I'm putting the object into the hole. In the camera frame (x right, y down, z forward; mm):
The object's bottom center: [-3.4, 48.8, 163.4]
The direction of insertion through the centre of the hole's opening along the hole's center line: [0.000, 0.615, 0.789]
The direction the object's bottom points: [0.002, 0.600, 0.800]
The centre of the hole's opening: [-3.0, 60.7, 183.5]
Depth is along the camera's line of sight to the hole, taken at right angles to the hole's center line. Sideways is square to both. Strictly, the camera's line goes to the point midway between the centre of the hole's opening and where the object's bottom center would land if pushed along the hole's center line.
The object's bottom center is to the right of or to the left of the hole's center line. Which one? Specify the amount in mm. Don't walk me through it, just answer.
left, 0.5 mm
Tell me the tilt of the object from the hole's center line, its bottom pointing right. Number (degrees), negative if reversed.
0
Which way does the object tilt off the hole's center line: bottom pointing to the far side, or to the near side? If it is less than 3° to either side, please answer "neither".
neither
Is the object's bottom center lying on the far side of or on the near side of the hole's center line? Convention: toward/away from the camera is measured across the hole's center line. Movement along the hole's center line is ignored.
near side
